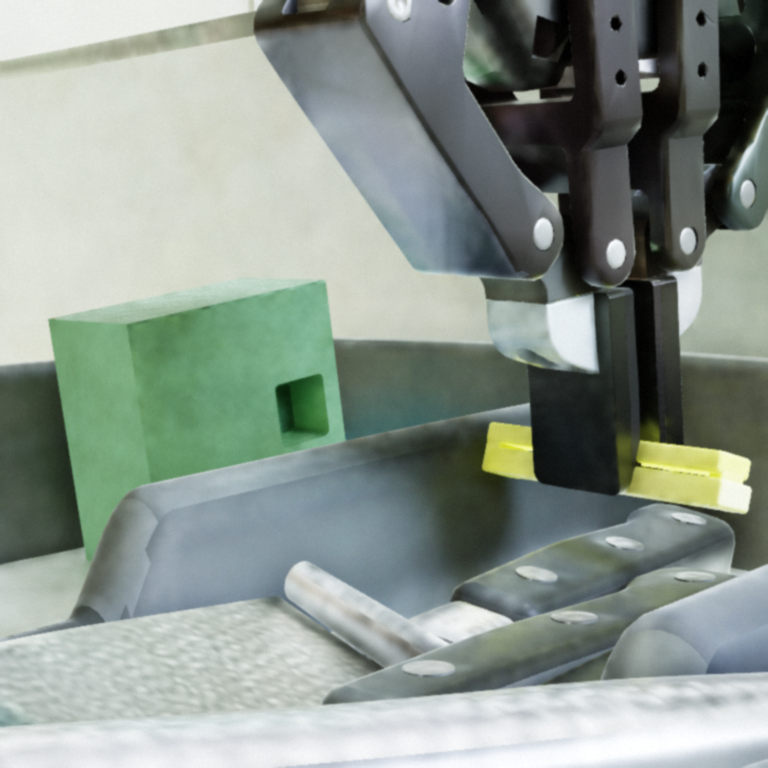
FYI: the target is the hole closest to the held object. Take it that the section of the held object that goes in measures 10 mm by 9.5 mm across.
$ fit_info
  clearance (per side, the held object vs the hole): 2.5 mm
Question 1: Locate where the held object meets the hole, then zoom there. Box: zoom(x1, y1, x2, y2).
zoom(140, 270, 580, 710)
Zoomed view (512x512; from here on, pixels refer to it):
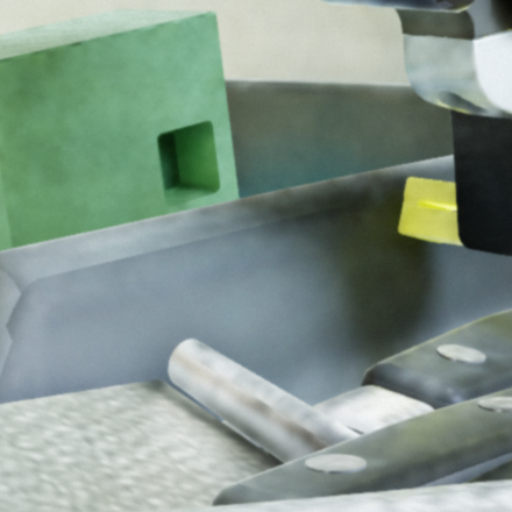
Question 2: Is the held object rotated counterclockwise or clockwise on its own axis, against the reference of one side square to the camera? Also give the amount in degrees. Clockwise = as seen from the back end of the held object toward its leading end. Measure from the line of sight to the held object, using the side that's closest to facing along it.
Clockwise, 5 degrees
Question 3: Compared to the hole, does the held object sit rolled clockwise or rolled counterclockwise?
Clockwise
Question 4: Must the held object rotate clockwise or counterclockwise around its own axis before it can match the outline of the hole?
Counterclockwise
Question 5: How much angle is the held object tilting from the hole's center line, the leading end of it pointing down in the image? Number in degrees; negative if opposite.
0
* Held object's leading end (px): (418, 209)
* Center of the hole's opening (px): (189, 163)
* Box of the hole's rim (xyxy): [156, 119, 220, 208]
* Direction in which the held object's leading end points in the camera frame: [-0.67, -0.07, 0.74]
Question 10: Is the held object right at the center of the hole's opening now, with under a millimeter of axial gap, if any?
No
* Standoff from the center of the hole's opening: 62.9 mm
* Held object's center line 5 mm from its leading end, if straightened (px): (439, 211)
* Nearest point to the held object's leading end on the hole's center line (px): (419, 190)
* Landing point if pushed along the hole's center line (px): (188, 179)
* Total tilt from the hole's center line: 1 degree
